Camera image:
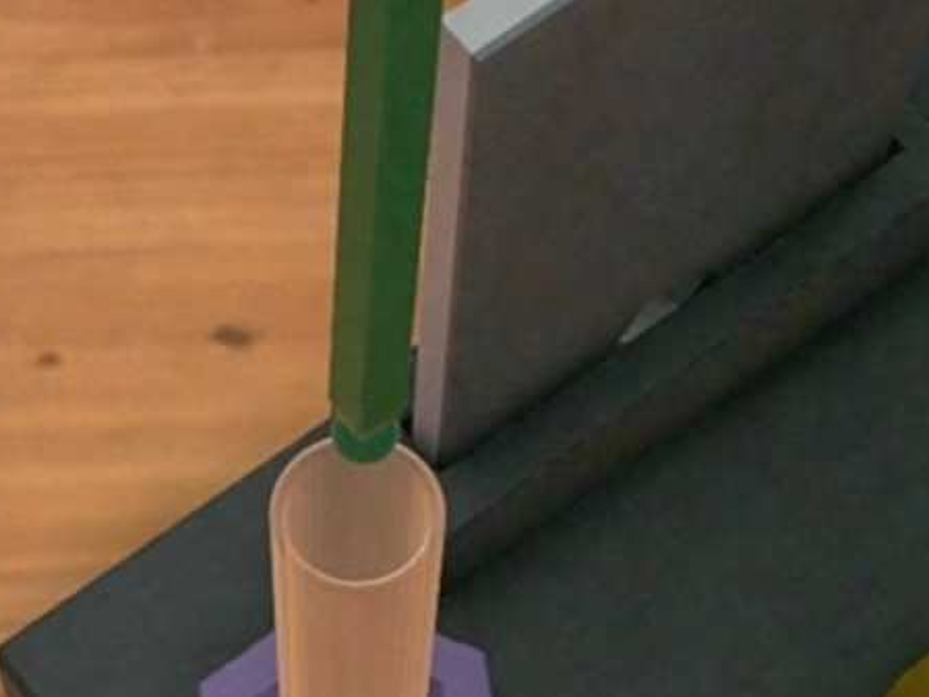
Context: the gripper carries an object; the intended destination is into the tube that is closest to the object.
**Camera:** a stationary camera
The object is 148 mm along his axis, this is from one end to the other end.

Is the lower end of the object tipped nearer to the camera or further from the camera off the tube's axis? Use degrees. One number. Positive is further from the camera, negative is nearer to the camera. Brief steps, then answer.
Lower end at (363, 450)
30 mm back along its center line: (383, 170)
If it were straight, that would be at (368, 244)
The difference has a component of 78.1 px further from the camera
At about 14.85 px/mm, that's 78.1 / 14.85 = 5.3 mm
Its top leans asin(5.3 / 30) = 10° that way, so its lower end points nearer to the camera
=> -10

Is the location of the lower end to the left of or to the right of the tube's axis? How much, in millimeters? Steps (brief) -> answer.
Lower end at (363, 450), tube at (357, 512)
Gap along the axis ≈ 11.9 mm
Pushed straight in, it lands at (361, 517)
Its miss has a component of 4.7 px to the right
Scale that way ≈ 13.93 px/mm
Offset = 4.7 / 13.93 = 0.3 mm
=> 0.3 mm right

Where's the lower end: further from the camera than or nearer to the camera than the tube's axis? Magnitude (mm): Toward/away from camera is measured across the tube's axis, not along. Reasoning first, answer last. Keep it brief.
Lower end at (363, 450), tube at (357, 512)
Gap along the axis ≈ 11.9 mm
Pushed straight in, it lands at (361, 517)
Its miss has a component of 5.2 px nearer to the camera
Scale that way ≈ 12.8 px/mm
Offset = 5.2 / 12.8 = 0.4 mm
=> 0.4 mm nearer

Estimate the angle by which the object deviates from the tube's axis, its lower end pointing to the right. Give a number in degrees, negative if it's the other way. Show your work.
Lower end at (363, 450)
30 mm back along its center line: (383, 170)
If it were straight, that would be at (368, 244)
The difference has a component of 13.5 px to the right
At about 16.95 px/mm, that's 13.5 / 16.95 = 0.8 mm
Its top leans asin(0.8 / 30) = 2° that way, so its lower end points to the left
=> -2
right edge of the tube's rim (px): (431, 514)
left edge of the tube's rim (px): (283, 510)
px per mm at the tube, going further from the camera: 12.8
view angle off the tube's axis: 23 deg
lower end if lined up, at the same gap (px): (358, 445)
